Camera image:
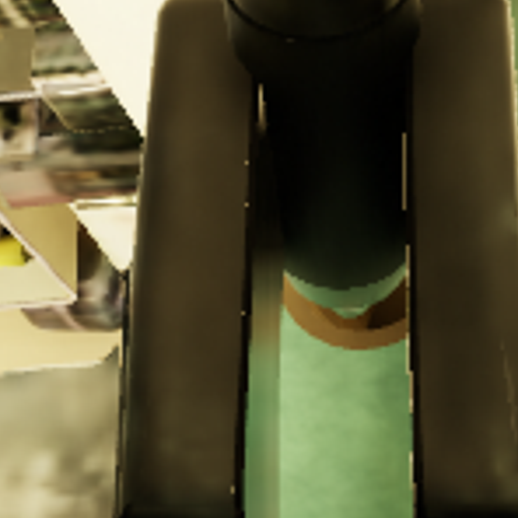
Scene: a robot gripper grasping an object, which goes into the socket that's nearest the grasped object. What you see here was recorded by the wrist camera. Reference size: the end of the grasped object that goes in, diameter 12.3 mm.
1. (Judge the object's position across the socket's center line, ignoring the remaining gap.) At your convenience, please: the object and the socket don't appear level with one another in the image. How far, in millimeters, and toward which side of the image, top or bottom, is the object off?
Toward the bottom, 5 mm

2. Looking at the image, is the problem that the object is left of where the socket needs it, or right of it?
It's left of it.

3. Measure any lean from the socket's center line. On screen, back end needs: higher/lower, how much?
Lower, 7°

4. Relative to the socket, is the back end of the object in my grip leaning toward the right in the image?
Yes

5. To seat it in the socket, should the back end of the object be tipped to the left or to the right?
left
